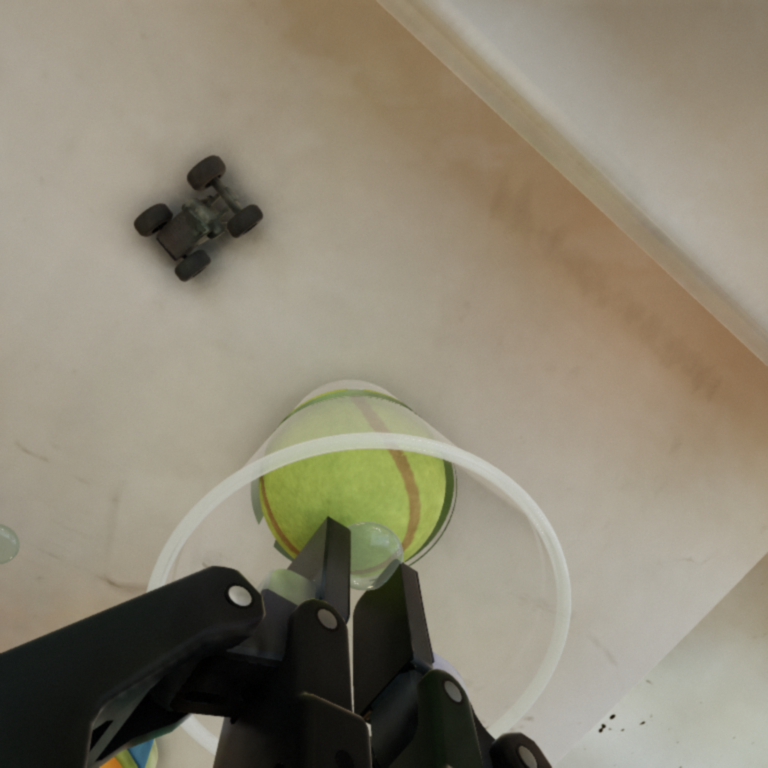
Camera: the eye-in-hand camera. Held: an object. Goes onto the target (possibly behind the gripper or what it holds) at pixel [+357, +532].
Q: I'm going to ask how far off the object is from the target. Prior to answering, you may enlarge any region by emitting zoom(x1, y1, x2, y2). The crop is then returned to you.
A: zoom(290, 480, 410, 600)
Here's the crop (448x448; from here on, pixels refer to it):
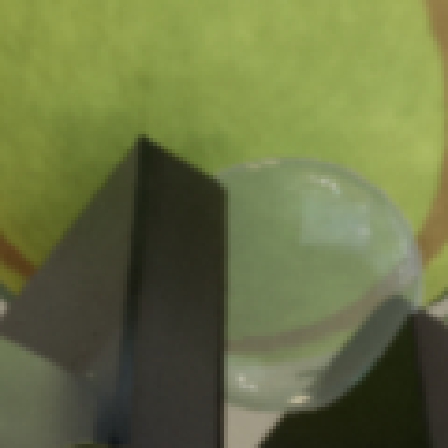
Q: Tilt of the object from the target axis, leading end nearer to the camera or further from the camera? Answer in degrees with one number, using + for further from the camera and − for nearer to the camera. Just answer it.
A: +2
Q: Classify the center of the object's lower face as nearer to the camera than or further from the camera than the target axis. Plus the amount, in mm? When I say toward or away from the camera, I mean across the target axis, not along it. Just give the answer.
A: 2 mm further
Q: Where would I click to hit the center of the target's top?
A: [253, 196]
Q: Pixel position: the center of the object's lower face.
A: [282, 262]
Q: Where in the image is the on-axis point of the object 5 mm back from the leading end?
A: [285, 301]
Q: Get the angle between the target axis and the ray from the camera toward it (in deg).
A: 33
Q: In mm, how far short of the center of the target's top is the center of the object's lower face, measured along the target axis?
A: 6 mm
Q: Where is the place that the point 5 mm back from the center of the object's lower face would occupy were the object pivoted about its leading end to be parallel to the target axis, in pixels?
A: [287, 303]
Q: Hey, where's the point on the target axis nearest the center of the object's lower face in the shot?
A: [257, 240]
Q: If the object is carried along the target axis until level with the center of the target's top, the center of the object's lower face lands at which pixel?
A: [278, 217]
